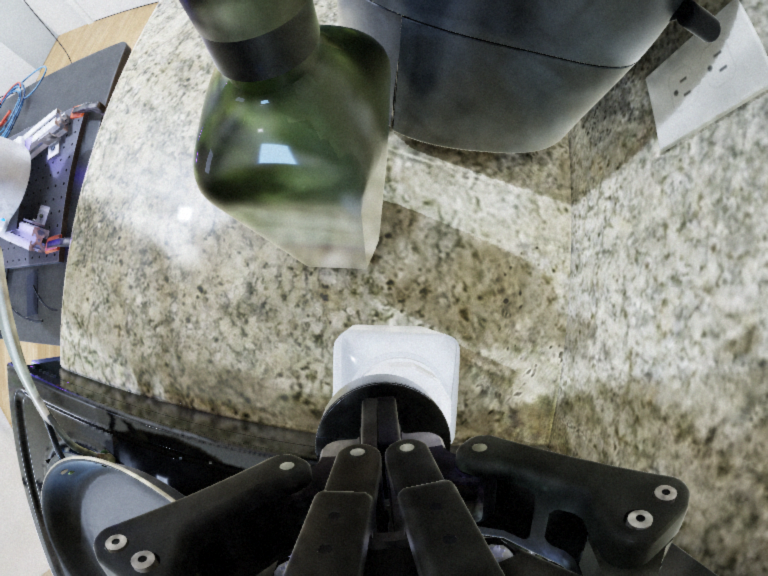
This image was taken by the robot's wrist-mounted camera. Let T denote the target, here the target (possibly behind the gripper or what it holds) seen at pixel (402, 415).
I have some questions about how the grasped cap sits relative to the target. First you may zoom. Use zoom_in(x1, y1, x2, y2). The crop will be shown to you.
zoom_in(270, 310, 520, 560)
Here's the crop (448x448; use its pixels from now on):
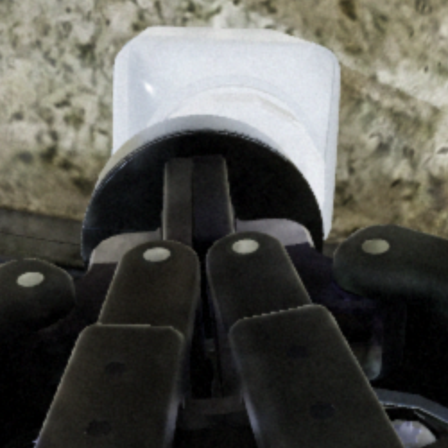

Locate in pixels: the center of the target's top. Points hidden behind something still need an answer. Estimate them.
(236, 189)

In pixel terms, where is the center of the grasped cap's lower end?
(199, 218)

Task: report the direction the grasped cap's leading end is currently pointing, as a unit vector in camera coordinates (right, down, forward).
[-0.06, 0.06, 1.00]

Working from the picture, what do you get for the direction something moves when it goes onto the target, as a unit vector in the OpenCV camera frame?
[-0.04, 0.06, 1.00]

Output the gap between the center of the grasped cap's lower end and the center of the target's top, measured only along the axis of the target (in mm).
10

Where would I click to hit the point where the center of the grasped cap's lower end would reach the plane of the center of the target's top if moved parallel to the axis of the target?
(198, 206)

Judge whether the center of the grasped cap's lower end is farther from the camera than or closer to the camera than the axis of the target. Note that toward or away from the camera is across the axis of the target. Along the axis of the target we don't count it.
farther

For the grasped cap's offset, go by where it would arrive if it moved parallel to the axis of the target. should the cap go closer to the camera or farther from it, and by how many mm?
closer to the camera, 3 mm

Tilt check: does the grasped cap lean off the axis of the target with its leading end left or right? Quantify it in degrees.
1° left
